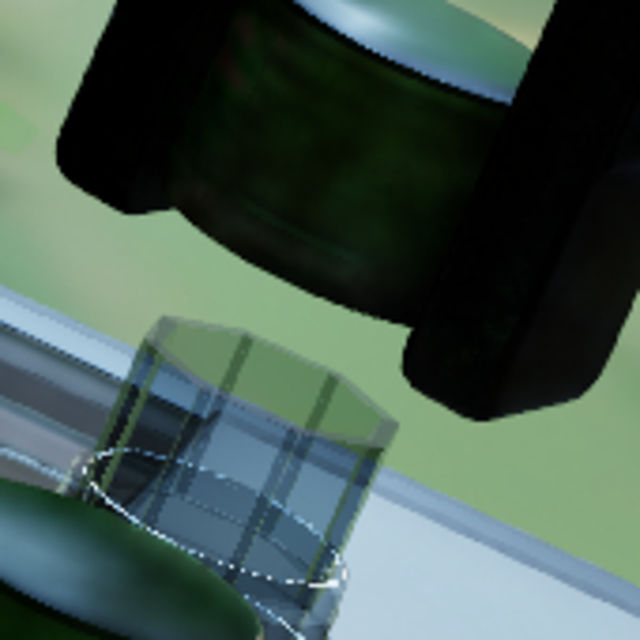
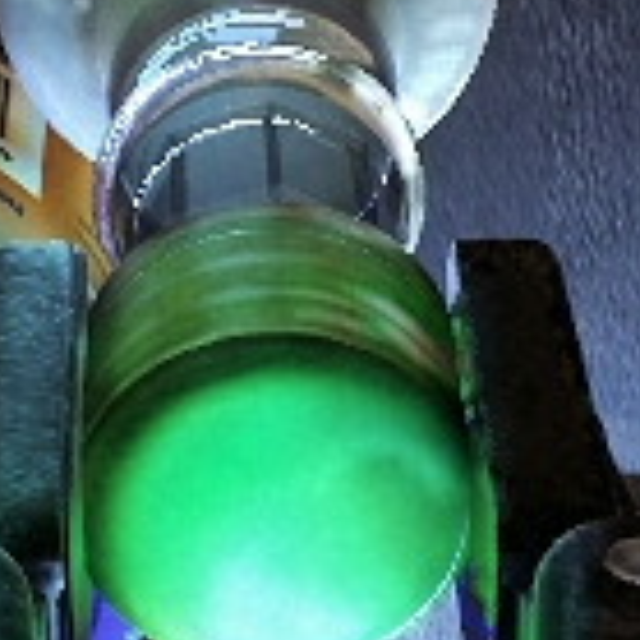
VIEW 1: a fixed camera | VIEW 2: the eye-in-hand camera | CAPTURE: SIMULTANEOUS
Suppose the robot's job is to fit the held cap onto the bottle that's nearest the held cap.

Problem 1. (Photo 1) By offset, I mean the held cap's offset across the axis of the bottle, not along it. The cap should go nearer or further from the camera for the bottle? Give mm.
Further, 2.0 mm.

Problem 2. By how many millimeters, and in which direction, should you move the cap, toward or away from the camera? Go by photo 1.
2.0 mm away from the camera
